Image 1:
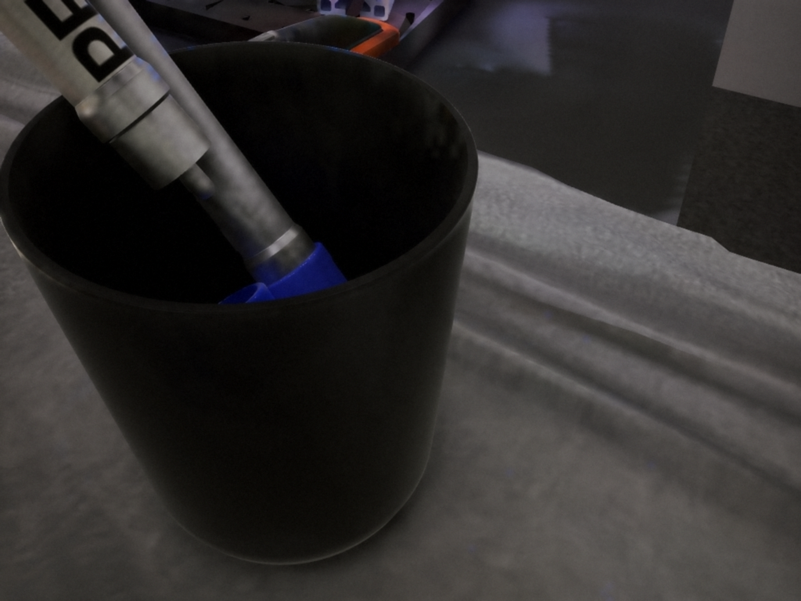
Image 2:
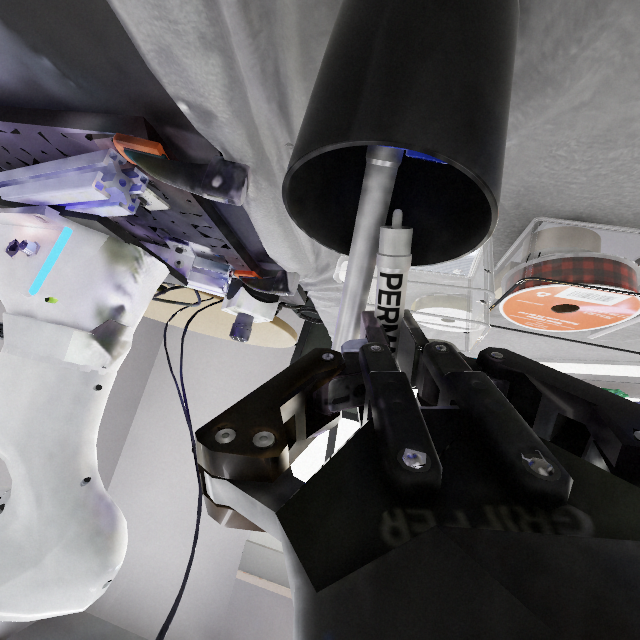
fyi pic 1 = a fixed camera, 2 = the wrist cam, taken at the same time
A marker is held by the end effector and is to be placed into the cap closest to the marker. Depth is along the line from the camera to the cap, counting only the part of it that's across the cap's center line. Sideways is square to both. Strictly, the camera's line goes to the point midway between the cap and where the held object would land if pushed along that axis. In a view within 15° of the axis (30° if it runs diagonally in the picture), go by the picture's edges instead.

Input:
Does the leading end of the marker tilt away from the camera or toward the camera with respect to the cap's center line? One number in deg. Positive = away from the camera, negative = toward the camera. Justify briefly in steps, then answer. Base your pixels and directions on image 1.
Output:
If it were straight, the marker would be seen about 87° from end-on
It's seen about 79° from end-on
Its rear end leans 87 - 79 = 8° toward the camera, so its leading end points away from the camera
Final answer: 8
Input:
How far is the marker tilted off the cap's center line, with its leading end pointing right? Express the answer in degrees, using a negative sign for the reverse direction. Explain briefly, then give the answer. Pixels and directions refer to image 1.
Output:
Leading end at (211, 196)
30 mm back along its center line: (86, 61)
If it were straight, that would be at (108, 50)
The difference has a component of 24.6 px left
At about 5.95 px/mm, that's 24.6 / 5.95 = 4.1 mm
Its rear end leans asin(4.1 / 30) = 8° that way, so its leading end points right
Final answer: 8
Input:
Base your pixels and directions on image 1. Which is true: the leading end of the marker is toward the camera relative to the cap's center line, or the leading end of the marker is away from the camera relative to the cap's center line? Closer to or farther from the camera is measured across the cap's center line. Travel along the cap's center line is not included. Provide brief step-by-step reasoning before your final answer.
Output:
Image 1: leading end at (211, 196), cap at (226, 307)
Image 2: leading end at (398, 208), cap at (426, 159)
Let g be the gap along the axis, d the offset away from image 1's camera, and s the offset to the right in image 1
s ≈ 10.1 mm
In image 1 it looks 18.8 mm out along the axis: 0.98 g + 0.2 d - 0.01 s = 18.8
In image 2 it looks -5.4 mm across the axis (right is positive): -0.56 d - 0.83 s = -5.4
Solving: g = 20.4 mm, d = -5.3 mm
Final answer: Toward
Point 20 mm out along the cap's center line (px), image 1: (166, 225)
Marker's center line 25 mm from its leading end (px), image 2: (393, 267)
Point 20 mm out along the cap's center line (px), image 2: (411, 208)
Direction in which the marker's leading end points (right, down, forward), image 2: [0.01, -0.93, -0.37]
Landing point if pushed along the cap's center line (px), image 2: (412, 156)
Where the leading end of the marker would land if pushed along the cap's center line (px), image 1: (271, 282)
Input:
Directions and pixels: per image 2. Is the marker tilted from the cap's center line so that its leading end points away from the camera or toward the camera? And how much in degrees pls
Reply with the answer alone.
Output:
2 degrees away
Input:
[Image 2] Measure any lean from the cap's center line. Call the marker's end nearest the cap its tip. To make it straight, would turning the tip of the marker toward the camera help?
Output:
Yes
